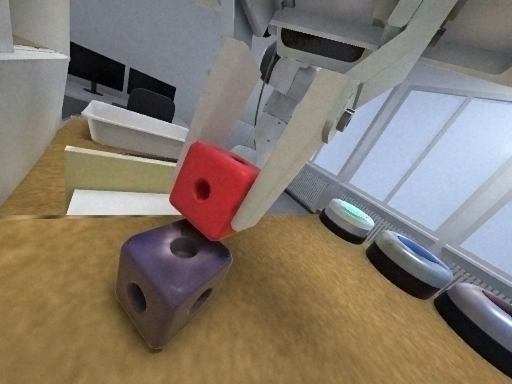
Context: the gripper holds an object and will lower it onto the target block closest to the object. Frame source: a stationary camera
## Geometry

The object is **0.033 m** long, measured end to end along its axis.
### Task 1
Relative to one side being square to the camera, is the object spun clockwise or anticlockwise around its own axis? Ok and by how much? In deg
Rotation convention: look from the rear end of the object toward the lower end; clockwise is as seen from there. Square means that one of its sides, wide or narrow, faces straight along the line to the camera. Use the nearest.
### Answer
Clockwise, 32°

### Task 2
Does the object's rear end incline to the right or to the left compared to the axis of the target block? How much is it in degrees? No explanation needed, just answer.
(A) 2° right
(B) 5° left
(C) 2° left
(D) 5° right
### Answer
D

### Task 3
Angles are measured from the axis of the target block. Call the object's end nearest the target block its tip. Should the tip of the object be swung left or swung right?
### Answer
It should be swung right.

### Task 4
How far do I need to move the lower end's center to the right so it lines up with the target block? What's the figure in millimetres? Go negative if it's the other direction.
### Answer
-6.4

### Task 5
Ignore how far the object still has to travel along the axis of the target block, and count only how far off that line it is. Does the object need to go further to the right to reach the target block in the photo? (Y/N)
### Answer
N

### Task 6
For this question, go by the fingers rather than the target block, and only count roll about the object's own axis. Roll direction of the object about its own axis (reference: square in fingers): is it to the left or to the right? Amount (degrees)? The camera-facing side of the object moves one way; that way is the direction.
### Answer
Left, 2°

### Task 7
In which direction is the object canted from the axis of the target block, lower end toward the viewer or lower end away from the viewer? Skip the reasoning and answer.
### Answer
Toward

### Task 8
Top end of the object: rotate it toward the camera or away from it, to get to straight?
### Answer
Toward

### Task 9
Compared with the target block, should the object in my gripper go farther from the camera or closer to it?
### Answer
It should go closer to the camera.

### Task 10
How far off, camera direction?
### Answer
19.4 mm too far from the camera.
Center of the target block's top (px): (185, 246)
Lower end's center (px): (211, 217)
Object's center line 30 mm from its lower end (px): (236, 166)
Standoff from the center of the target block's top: 4.7 mm
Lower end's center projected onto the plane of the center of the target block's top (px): (208, 223)
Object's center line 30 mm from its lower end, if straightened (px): (230, 165)
